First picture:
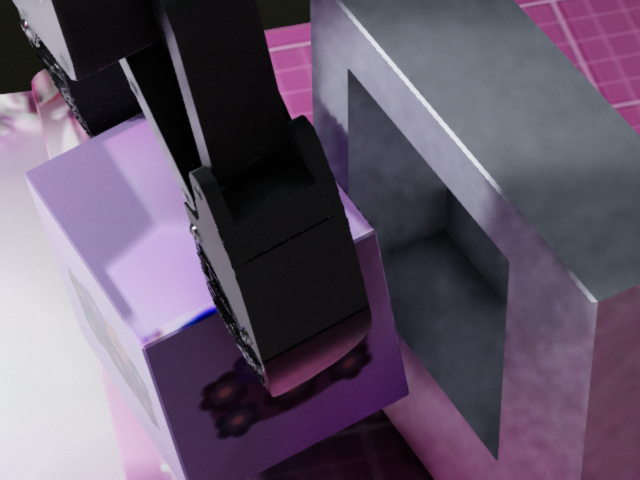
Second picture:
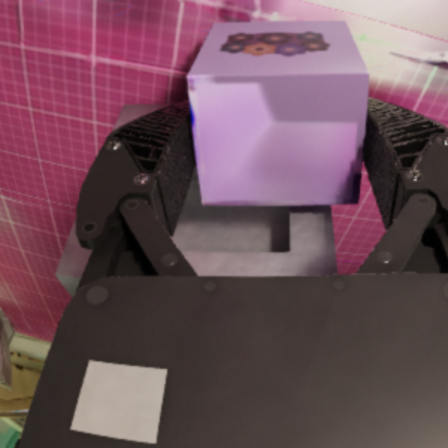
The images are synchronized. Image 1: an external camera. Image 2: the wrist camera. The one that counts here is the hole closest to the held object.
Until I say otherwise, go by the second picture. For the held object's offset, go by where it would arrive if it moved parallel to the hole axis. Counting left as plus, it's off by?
-33.3 mm
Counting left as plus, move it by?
33.3 mm
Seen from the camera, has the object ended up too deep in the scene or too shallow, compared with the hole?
Too deep
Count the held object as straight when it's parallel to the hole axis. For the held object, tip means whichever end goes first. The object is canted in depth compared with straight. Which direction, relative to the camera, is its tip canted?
Toward the camera
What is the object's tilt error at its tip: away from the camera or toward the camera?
The tip is off by 9° toward the camera.
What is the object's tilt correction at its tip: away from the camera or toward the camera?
The tip needs 9° away from the camera.
